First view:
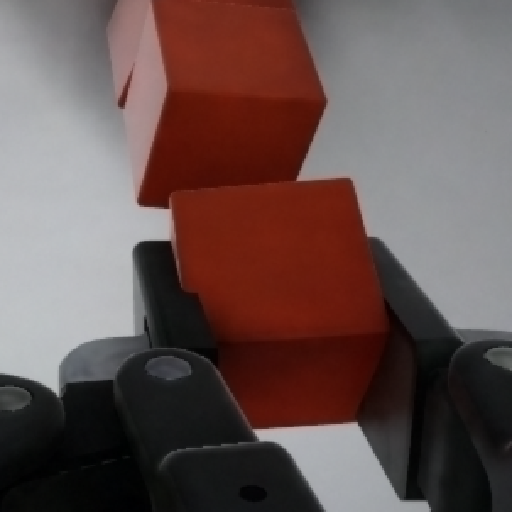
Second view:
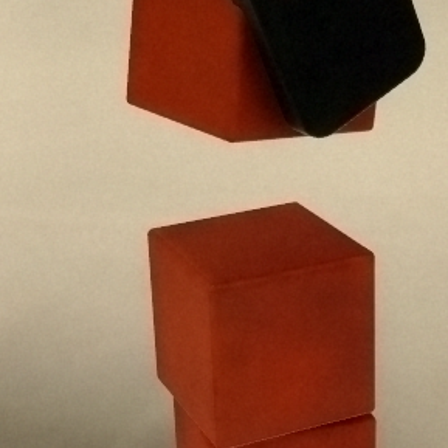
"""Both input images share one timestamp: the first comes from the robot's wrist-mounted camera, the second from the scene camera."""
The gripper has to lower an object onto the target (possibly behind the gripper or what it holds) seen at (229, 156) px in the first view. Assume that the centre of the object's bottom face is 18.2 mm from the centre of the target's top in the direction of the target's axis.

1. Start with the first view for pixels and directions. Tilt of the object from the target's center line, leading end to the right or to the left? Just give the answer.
Right

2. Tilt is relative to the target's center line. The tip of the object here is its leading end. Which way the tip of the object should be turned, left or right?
It should be turned to the left.

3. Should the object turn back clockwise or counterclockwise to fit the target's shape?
clockwise

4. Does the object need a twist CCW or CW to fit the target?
It needs a 14° twist CW.

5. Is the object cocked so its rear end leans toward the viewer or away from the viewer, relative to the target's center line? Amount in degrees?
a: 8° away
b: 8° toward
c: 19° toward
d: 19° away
a

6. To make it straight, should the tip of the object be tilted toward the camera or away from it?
The tip should be tilted 8° away from the camera.

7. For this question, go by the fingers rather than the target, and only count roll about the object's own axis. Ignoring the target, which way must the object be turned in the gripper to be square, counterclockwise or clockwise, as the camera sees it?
It must be turned clockwise in the gripper.

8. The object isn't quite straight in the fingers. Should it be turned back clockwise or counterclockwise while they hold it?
It should be turned back clockwise, 5 degrees.
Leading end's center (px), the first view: (255, 235)
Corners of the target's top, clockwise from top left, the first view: (168, 86), (331, 100), (283, 220), (135, 208)
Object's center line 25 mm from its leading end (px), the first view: (282, 383)
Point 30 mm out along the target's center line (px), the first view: (262, 295)
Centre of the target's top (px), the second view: (257, 239)
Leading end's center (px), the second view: (248, 117)
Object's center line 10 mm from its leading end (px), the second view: (254, 47)
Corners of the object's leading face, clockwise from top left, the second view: (123, 103), (262, 95), (375, 132), (230, 144)
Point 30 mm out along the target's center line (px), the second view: (249, 36)
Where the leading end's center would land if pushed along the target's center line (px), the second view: (252, 237)
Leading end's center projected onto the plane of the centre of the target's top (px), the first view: (235, 155)
